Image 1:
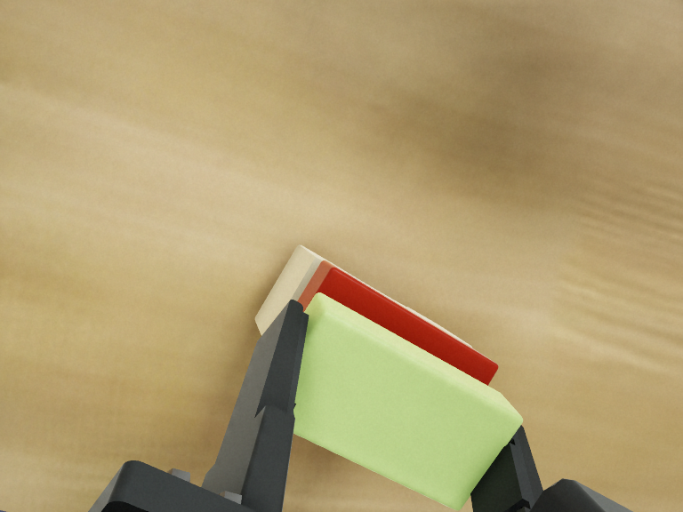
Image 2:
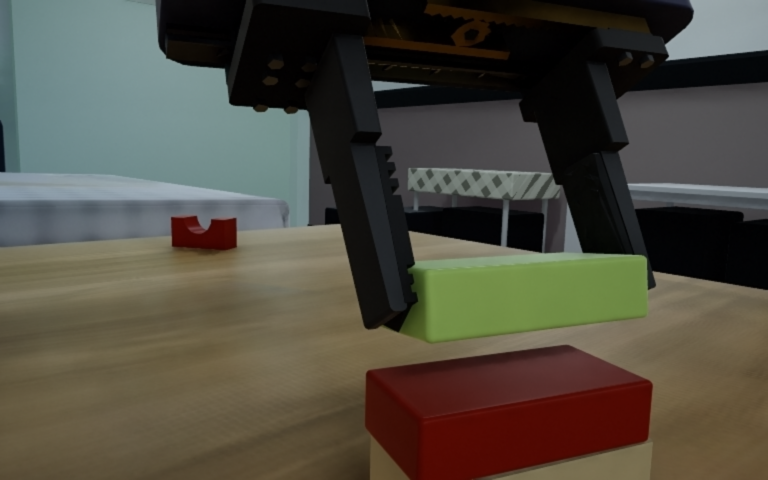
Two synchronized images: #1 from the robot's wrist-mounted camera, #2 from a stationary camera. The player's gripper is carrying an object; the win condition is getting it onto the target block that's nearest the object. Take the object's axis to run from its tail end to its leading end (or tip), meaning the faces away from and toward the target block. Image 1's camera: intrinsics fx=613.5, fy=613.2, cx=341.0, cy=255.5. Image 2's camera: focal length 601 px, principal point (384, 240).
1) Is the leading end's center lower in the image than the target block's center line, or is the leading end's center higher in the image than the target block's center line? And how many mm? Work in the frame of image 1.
Lower, 3.1 mm
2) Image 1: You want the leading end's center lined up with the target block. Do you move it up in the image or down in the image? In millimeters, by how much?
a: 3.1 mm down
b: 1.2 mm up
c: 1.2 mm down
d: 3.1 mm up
d
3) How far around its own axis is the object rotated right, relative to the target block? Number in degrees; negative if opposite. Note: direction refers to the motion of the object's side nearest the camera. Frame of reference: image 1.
-1
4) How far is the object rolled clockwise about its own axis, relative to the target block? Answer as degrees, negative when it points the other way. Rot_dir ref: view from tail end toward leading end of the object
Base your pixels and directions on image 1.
-1
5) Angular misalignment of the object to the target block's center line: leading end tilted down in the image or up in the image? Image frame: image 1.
Up
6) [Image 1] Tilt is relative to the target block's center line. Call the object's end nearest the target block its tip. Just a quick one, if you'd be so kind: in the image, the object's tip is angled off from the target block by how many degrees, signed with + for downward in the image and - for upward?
-6°
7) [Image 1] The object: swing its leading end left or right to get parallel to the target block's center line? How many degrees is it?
Left, 4°
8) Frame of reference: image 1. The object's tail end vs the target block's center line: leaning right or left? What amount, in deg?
Left, 4°
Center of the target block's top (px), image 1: (394, 364)
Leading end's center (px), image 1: (383, 390)
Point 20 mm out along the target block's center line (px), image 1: (419, 389)
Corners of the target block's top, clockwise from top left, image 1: (333, 265), (502, 366), (449, 454), (274, 362)
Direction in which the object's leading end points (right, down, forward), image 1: [-0.17, -0.25, 0.95]
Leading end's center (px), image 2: (509, 321)
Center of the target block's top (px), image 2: (507, 374)
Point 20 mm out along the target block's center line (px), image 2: (512, 290)
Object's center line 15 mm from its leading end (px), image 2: (507, 259)
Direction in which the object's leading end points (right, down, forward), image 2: [0.03, 1.00, 0.02]
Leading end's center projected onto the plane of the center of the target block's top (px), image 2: (506, 364)
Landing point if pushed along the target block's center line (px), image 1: (371, 376)
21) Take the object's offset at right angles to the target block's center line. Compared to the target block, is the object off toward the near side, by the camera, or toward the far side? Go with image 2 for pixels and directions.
Toward the far side, 7.3 mm.
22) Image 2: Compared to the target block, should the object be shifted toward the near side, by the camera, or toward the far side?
Toward the near side, 7.3 mm.
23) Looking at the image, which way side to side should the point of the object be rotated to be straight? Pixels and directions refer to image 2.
Left
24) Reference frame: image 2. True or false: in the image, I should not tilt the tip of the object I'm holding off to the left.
False
